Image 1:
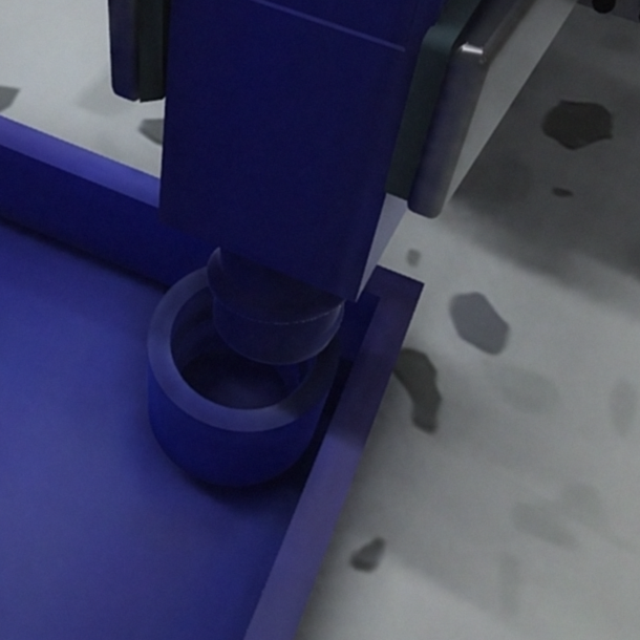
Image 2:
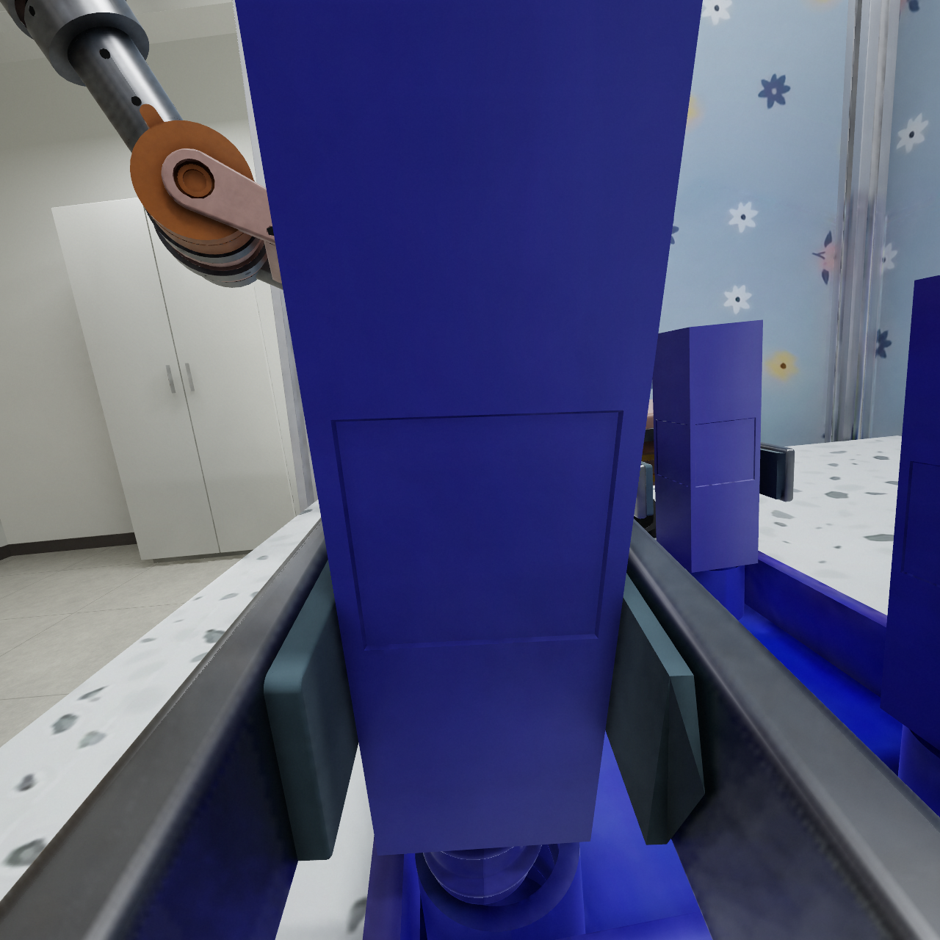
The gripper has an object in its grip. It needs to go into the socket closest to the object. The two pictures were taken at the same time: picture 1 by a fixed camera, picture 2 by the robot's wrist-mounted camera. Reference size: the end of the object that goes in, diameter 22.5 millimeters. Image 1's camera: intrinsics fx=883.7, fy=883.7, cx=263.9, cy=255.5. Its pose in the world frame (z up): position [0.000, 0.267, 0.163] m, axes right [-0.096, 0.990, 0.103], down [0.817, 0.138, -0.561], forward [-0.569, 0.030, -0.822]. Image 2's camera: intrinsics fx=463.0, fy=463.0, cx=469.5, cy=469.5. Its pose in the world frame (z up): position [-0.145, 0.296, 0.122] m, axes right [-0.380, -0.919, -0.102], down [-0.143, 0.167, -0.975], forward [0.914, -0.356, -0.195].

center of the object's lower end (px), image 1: (273, 319)
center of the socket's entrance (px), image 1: (244, 341)
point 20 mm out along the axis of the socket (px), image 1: (255, 277)
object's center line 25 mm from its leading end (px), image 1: (296, 205)
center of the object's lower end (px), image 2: (479, 839)
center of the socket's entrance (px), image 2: (496, 836)
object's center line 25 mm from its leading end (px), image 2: (477, 749)
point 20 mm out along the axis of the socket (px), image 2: (486, 750)
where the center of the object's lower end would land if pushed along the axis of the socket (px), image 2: (481, 857)
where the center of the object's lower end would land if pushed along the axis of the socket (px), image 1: (270, 332)

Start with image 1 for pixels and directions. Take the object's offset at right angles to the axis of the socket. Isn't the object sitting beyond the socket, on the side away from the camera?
Yes

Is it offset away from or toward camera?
Away

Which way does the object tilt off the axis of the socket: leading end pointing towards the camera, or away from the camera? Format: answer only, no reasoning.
towards

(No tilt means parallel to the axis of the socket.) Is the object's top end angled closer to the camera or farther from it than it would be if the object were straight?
It's angled farther from the camera.

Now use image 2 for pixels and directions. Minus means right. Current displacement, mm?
3.3 mm

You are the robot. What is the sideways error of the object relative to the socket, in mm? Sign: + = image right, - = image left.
-3.3 mm

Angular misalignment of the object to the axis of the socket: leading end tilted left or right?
left

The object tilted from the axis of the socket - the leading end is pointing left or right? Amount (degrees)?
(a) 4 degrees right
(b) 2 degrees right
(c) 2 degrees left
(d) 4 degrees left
d
